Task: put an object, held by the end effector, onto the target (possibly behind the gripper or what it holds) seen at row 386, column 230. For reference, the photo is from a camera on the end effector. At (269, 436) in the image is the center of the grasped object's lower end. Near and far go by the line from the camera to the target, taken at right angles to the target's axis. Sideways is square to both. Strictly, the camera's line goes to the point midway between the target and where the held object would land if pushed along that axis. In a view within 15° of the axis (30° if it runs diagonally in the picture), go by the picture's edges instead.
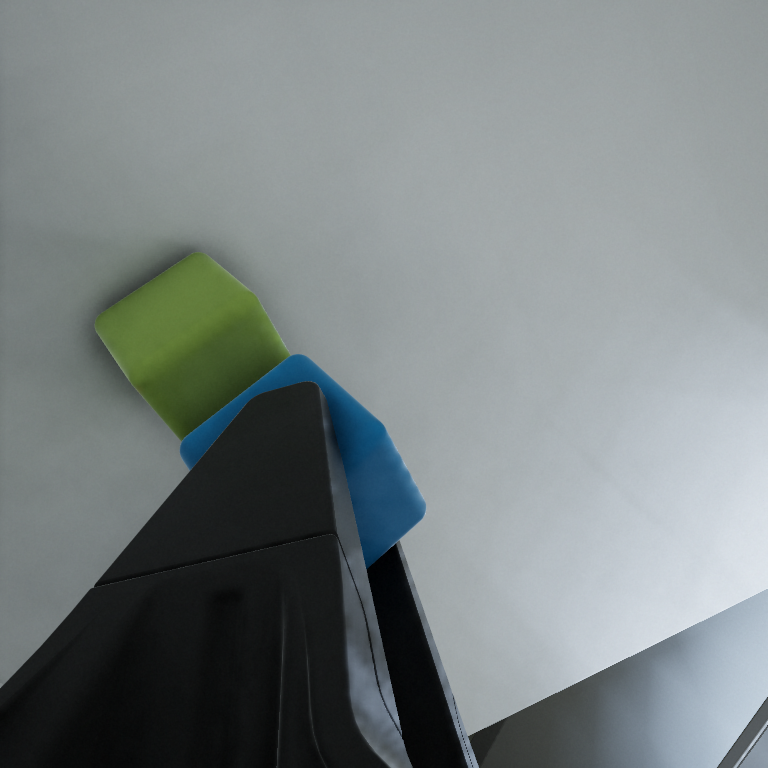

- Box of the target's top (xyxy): [132, 295, 310, 468]
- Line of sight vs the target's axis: 38°
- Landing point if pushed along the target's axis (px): (242, 406)
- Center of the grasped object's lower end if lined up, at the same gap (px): (257, 416)
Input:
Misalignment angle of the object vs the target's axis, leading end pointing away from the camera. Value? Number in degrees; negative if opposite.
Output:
-1
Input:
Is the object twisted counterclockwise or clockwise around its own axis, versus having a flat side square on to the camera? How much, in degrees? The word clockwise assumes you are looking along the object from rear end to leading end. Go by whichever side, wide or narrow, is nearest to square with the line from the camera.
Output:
2° clockwise
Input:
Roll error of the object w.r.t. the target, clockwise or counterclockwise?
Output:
Counterclockwise
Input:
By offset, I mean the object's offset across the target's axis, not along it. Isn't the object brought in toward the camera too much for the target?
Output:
No
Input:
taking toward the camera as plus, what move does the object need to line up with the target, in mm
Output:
+5.4 mm
